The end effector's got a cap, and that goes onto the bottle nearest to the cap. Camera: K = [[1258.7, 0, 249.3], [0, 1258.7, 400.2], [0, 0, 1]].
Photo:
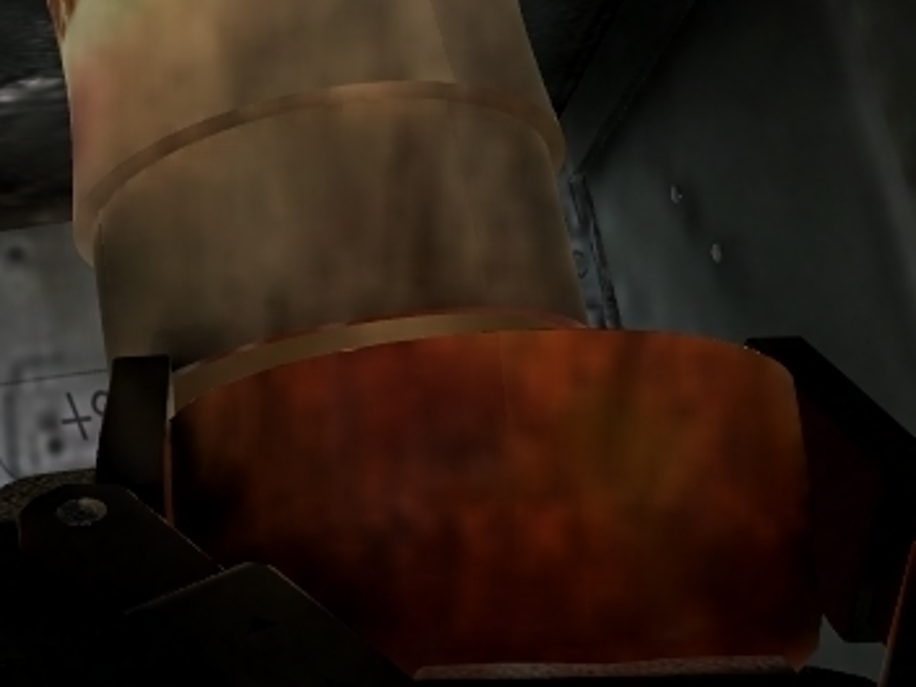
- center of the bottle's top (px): [351, 394]
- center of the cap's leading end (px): [466, 424]
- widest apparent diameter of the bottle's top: 485 px
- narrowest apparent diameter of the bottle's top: 123 px
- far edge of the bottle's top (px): [369, 443]
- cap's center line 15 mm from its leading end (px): [476, 544]
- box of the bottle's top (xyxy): [114, 308, 593, 457]
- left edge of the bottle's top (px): [120, 438]
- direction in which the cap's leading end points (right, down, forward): [-0.04, -0.96, 0.27]
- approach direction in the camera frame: [-0.15, -0.95, 0.26]
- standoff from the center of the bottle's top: 12.4 mm
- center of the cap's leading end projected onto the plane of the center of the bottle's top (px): [447, 330]
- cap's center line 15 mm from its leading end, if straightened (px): [491, 543]
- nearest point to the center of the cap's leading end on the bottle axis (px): [366, 477]
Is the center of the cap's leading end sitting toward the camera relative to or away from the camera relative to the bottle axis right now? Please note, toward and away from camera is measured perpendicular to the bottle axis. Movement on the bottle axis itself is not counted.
toward
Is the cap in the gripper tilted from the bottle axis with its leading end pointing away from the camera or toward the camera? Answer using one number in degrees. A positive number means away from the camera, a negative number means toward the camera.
1
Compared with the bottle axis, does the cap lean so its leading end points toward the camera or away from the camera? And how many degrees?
away, 1 degree
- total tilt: 7 degrees
